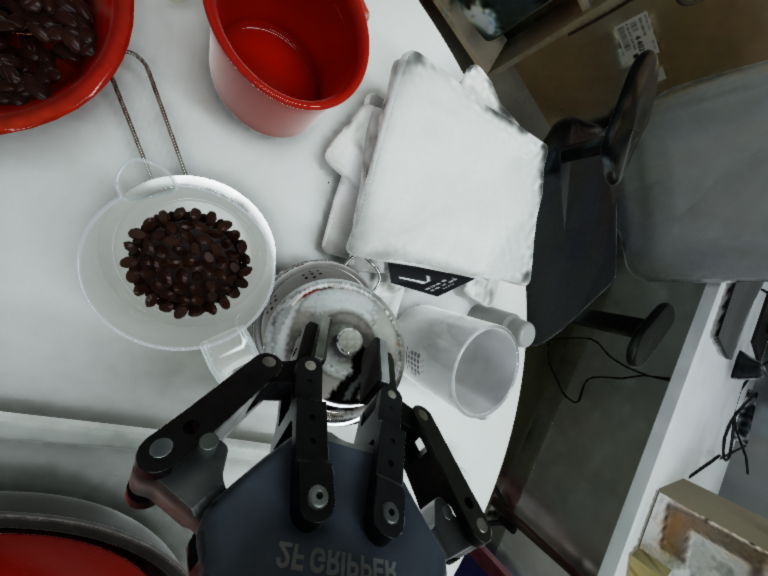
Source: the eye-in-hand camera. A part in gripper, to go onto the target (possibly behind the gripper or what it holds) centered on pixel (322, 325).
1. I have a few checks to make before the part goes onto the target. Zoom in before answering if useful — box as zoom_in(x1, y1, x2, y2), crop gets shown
zoom_in(200, 180, 480, 460)
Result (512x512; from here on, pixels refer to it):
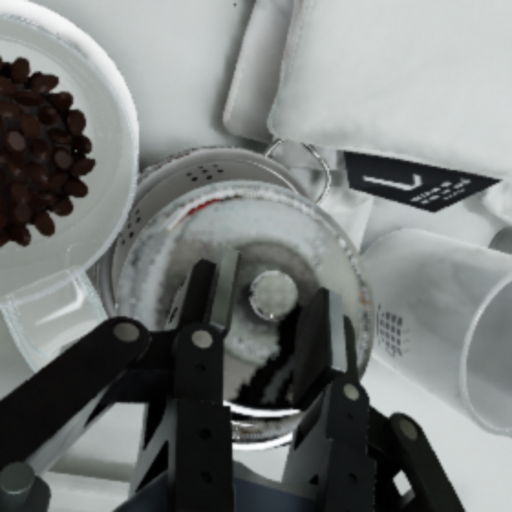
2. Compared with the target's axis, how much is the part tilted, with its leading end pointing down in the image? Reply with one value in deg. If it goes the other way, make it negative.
28
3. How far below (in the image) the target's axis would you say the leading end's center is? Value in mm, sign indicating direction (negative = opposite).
4.5
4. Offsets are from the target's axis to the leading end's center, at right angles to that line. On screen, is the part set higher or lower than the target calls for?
lower
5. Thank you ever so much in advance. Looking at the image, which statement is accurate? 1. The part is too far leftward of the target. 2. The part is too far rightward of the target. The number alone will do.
1
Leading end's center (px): (258, 304)
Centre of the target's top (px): (224, 266)
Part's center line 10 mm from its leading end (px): (267, 299)
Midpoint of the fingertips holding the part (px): (272, 287)
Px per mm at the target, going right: 2.3
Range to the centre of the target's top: 24.6 cm
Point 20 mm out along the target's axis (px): (241, 277)
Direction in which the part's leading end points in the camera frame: [-0.44, 0.35, 0.82]
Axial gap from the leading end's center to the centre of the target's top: 40.7 mm
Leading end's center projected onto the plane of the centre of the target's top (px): (221, 276)
